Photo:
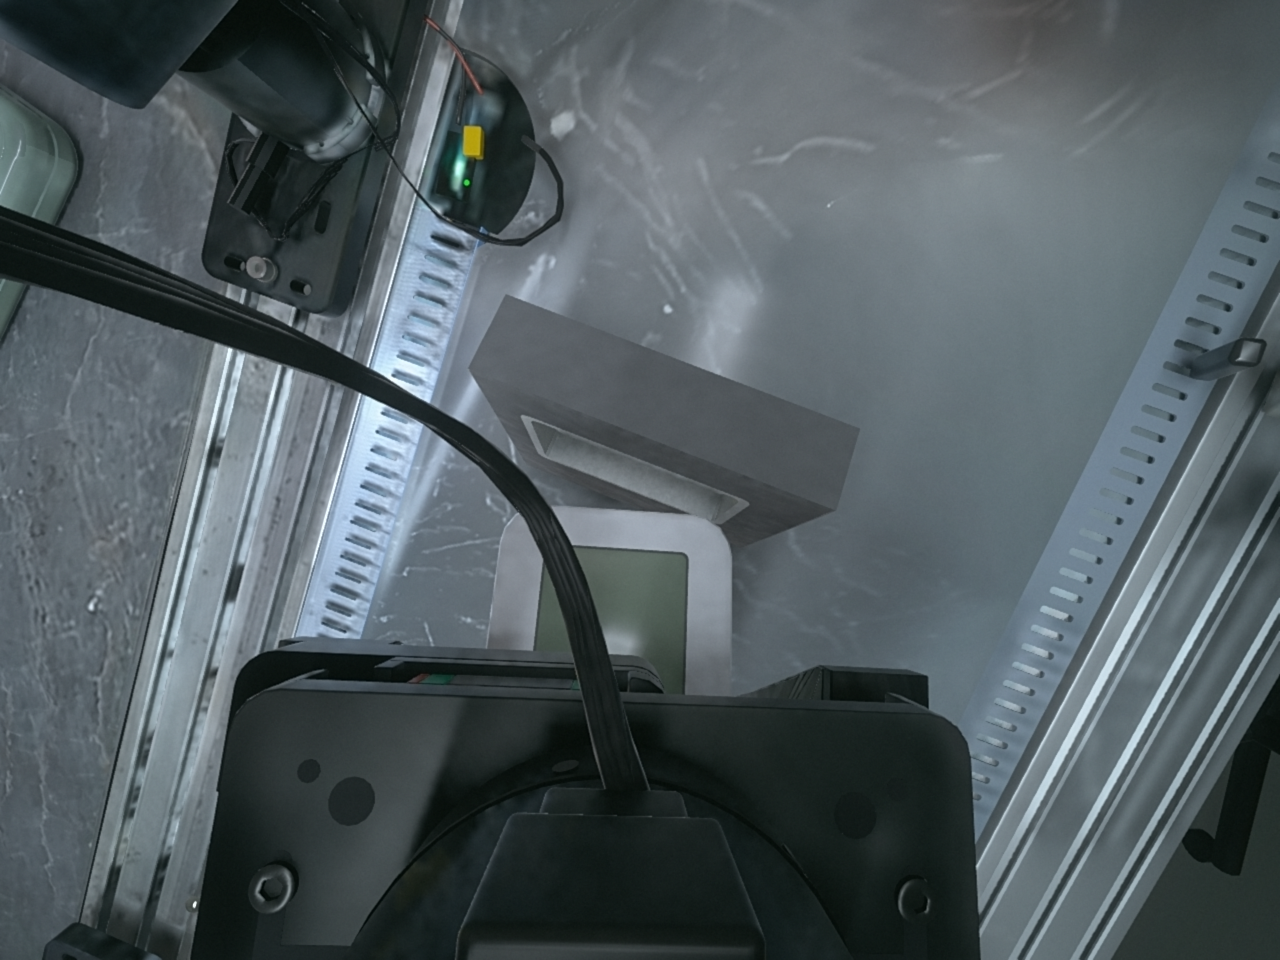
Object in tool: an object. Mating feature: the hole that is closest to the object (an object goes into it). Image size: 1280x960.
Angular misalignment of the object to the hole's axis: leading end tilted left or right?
Left
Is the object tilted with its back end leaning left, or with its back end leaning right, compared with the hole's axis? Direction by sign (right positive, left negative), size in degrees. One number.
17
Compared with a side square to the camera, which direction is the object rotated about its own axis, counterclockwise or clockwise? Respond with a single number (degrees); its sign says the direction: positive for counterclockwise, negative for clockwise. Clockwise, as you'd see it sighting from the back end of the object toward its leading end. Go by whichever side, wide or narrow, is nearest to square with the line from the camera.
-1
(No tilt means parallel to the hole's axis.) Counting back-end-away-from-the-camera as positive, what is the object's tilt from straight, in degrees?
-4 degrees
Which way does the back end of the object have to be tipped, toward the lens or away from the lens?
Away from the lens
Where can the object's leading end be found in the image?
[618, 522]
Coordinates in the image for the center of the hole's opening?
[631, 475]
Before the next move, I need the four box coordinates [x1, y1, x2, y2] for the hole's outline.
[529, 418, 740, 521]
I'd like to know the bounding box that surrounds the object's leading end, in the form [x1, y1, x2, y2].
[526, 501, 711, 538]
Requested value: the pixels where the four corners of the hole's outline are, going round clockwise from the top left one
[529, 418], [740, 500], [712, 521], [546, 456]
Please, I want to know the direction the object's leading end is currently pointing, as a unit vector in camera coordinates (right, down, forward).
[0.05, -0.96, 0.29]
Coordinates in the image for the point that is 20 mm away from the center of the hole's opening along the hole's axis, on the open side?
[611, 525]
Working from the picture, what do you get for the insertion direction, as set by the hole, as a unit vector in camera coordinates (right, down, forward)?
[0.36, -0.90, 0.24]
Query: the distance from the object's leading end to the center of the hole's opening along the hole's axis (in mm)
18.0
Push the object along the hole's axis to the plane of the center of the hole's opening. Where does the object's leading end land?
[636, 477]
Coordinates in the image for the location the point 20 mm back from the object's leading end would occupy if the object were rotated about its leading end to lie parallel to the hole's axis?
[597, 574]
